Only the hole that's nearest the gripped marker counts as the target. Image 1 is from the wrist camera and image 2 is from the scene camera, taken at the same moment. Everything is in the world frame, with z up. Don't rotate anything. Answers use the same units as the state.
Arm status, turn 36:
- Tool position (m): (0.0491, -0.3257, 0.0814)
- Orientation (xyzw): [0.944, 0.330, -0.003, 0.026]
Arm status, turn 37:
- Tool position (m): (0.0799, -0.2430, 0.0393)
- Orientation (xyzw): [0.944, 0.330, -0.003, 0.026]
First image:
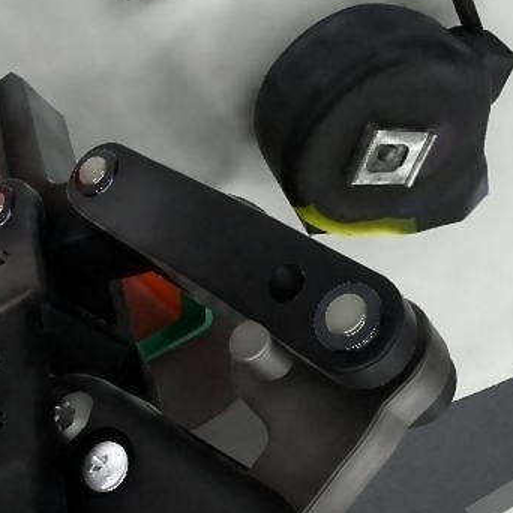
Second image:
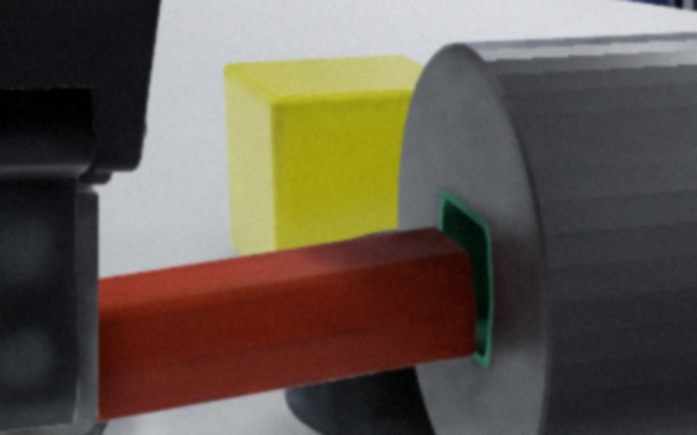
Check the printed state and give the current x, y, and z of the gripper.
(0.0799, -0.2430, 0.0393)
